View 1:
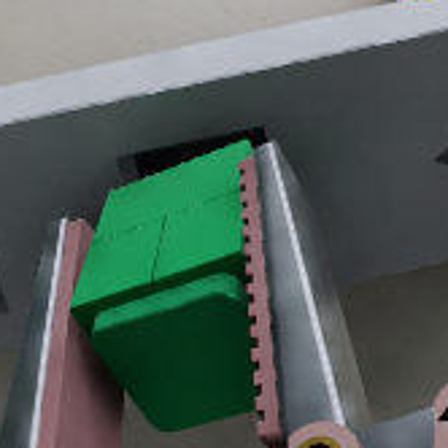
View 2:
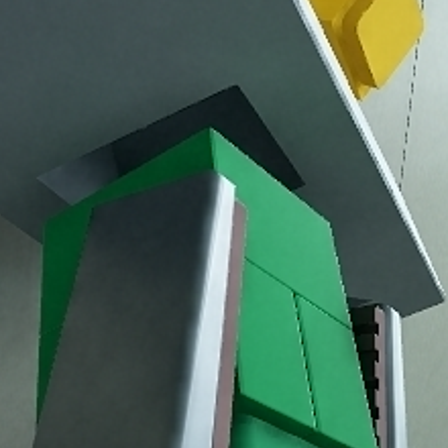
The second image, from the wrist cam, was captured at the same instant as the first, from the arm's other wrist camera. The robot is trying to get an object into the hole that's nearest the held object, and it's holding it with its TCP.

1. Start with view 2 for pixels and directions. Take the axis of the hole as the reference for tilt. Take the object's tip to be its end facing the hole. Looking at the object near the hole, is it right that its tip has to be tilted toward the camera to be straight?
Yes

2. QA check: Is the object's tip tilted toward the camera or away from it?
The tip is tilted 5.4° away from the camera.

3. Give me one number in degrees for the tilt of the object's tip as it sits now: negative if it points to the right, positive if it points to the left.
-7.8°

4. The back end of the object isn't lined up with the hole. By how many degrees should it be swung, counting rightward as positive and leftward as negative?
+7.8°

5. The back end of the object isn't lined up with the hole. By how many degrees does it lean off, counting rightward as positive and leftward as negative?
-7.8°

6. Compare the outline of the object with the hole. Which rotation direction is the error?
Counterclockwise

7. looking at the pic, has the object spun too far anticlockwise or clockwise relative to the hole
anticlockwise
